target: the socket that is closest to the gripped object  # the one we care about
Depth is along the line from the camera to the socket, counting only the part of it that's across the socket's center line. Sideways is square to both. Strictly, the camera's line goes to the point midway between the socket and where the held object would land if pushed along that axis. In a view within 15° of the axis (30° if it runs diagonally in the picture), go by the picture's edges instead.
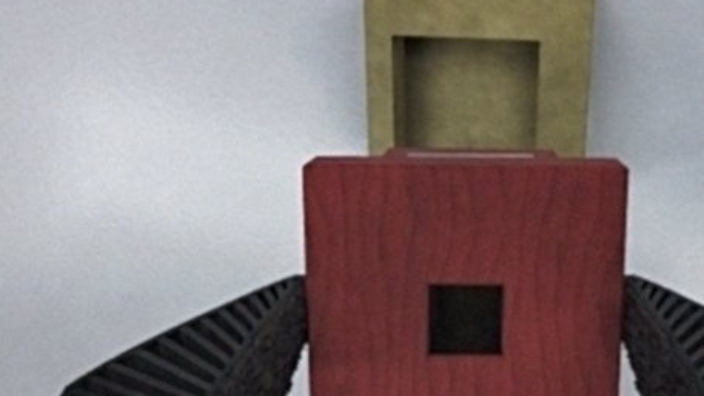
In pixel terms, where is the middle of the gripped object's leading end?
[470, 229]
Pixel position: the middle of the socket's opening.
[464, 111]
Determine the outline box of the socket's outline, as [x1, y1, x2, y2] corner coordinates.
[391, 34, 540, 184]
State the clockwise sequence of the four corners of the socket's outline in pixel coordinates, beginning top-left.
[391, 34], [540, 40], [534, 184], [394, 175]
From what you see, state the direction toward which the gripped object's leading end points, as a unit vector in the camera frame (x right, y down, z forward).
[-0.02, -0.14, 0.99]
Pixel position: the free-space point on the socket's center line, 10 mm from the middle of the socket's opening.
[459, 117]
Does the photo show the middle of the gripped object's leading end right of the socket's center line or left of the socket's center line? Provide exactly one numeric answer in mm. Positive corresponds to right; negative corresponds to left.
+21.8
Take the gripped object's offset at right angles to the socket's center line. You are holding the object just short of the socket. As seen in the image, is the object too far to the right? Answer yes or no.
Yes
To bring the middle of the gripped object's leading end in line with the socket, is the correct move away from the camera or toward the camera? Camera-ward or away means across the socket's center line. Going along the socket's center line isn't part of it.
Toward
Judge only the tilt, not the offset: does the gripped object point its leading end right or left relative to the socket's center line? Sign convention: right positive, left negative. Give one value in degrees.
-4
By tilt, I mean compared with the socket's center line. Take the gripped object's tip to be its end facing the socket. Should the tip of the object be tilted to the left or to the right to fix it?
The tip should be tilted to the right.
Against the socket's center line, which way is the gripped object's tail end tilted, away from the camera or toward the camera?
Toward
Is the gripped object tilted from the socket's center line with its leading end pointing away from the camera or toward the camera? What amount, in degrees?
10 degrees away
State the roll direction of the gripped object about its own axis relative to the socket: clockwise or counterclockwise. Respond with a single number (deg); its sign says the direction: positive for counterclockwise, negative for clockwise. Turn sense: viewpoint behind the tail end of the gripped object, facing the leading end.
+1
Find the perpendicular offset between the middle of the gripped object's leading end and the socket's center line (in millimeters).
31.4
